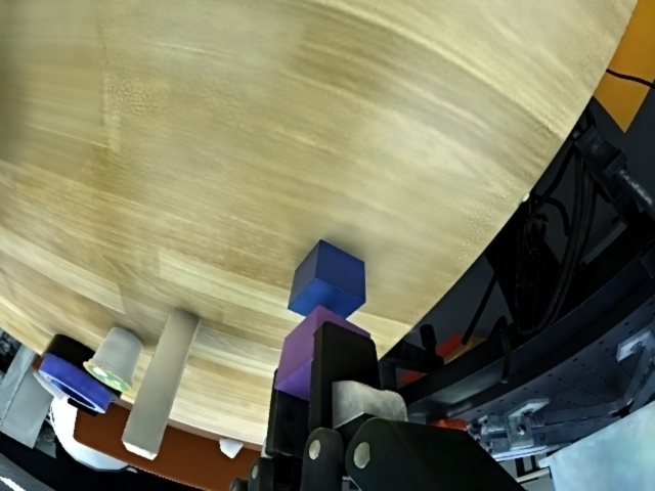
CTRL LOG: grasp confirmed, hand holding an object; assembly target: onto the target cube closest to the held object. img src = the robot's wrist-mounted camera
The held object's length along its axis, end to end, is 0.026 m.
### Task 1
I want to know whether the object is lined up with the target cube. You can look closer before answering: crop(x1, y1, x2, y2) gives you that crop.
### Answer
crop(270, 220, 420, 370)
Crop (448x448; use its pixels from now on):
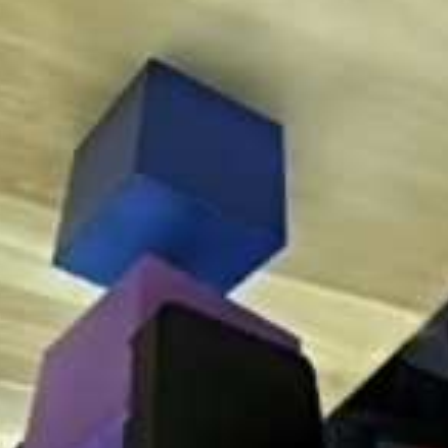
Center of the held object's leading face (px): [169, 345]
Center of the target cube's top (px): [166, 257]
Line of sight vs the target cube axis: 51°
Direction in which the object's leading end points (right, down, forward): [0.06, -0.52, 0.85]
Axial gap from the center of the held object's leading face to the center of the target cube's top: 15 mm
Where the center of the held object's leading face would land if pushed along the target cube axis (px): [176, 261]
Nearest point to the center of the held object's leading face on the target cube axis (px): [158, 342]

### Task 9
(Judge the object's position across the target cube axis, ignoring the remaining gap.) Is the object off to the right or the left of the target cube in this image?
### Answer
The right

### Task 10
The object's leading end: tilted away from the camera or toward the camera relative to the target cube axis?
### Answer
Away

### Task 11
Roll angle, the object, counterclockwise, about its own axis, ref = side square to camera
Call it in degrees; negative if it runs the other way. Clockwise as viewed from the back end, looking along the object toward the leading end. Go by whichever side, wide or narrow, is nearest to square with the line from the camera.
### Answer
-33
